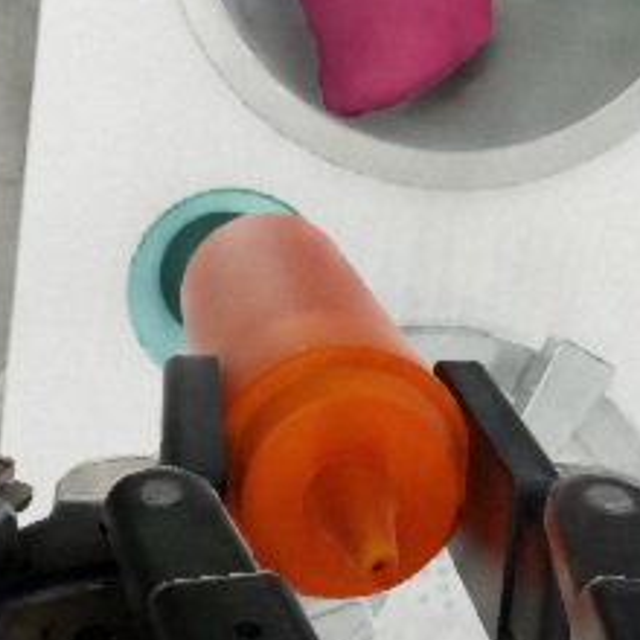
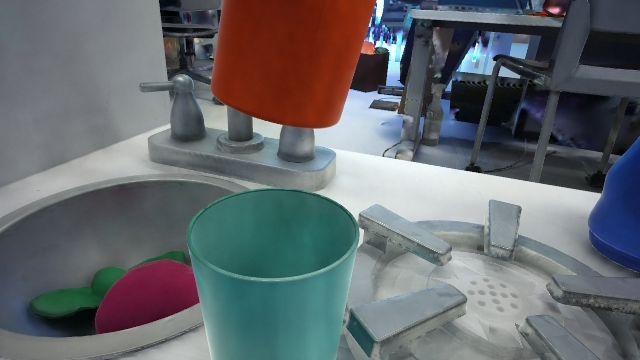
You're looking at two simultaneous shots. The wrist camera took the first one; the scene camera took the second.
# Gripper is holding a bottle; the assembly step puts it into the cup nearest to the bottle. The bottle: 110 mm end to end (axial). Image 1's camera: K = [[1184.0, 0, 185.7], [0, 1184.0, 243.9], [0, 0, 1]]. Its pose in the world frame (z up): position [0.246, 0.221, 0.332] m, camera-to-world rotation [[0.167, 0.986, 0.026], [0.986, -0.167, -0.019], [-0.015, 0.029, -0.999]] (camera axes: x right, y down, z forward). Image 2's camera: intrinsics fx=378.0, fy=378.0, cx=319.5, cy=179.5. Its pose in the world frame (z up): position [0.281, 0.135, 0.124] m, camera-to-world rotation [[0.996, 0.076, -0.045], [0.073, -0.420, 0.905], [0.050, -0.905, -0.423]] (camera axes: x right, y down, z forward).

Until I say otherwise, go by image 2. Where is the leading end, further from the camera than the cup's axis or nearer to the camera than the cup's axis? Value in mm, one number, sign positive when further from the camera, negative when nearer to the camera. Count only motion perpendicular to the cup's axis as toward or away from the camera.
6
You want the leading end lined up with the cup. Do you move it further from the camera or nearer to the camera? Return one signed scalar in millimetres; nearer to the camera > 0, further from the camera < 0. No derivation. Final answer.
6
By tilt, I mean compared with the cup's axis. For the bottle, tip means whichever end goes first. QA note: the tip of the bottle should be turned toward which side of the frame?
Right
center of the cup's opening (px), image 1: (231, 293)
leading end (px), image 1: (266, 294)
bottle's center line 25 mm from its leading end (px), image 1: (282, 333)
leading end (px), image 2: (276, 105)
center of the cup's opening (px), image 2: (275, 224)
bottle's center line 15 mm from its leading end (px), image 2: (289, 46)
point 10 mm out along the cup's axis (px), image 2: (275, 193)
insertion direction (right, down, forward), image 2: [-0.05, 0.90, 0.42]
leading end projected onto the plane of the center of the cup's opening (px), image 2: (276, 213)
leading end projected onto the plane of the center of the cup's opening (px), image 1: (258, 284)
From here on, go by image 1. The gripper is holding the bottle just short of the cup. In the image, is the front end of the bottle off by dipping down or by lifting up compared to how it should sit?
up
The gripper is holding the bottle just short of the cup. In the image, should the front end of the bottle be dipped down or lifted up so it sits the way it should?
down
